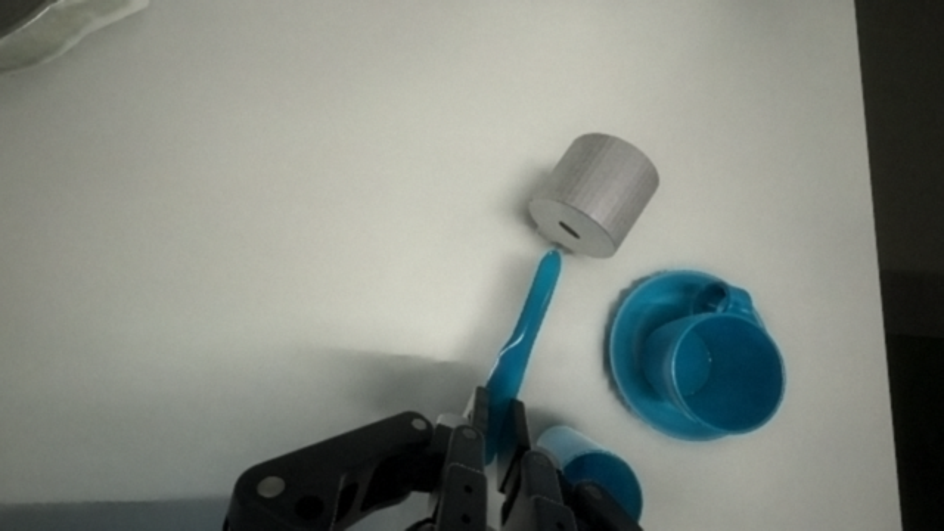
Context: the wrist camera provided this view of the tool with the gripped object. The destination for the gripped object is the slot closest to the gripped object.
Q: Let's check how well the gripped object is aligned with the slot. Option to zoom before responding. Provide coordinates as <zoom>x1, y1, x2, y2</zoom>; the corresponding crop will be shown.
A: <zoom>480, 170, 640, 330</zoom>
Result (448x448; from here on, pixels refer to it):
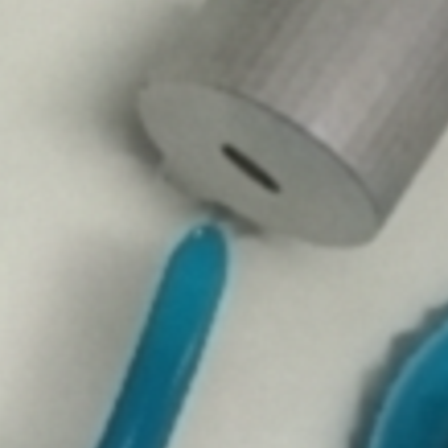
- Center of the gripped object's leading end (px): [213, 228]
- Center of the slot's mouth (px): [250, 168]
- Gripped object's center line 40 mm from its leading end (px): [137, 429]
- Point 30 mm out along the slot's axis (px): [164, 294]
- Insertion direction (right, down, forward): [0.58, -0.80, 0.14]
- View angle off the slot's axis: 68°
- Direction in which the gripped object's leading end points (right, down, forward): [0.38, -0.91, 0.18]
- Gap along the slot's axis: 0.0152 m
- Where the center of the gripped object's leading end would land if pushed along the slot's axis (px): [257, 163]

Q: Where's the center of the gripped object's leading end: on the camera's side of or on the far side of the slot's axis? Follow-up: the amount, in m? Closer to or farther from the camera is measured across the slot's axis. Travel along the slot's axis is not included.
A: Camera's side, 0.0038 m

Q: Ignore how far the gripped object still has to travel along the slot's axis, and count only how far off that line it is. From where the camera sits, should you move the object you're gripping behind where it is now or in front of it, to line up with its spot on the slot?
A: Behind

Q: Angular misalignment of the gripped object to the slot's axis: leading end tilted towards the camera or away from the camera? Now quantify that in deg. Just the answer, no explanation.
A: 0°

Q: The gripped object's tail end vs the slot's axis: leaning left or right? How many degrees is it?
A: Right, 13°

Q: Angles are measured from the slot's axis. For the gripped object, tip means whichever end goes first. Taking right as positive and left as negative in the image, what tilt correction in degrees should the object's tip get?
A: 13°
